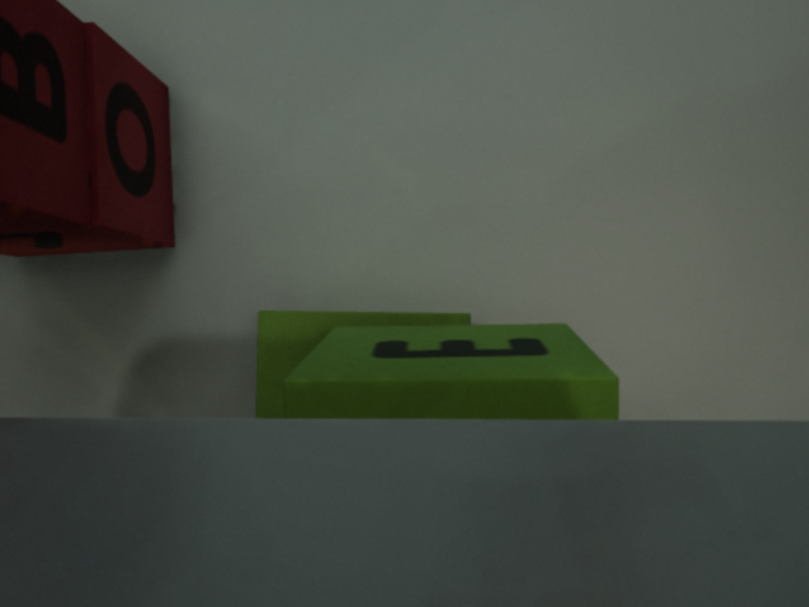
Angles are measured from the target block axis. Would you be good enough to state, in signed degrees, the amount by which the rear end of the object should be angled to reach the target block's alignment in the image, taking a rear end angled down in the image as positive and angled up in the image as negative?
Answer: -9°
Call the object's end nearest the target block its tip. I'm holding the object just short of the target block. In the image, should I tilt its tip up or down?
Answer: Down
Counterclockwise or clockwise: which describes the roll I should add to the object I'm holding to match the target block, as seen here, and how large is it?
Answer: Clockwise, 2°.
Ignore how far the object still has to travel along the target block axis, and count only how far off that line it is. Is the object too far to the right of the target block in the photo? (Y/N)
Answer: Y
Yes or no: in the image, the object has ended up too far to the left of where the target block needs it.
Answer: No
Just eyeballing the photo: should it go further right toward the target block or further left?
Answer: It should go further left.
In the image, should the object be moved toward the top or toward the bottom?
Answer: Top
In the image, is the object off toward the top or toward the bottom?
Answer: Bottom
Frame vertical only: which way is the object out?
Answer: Toward the bottom
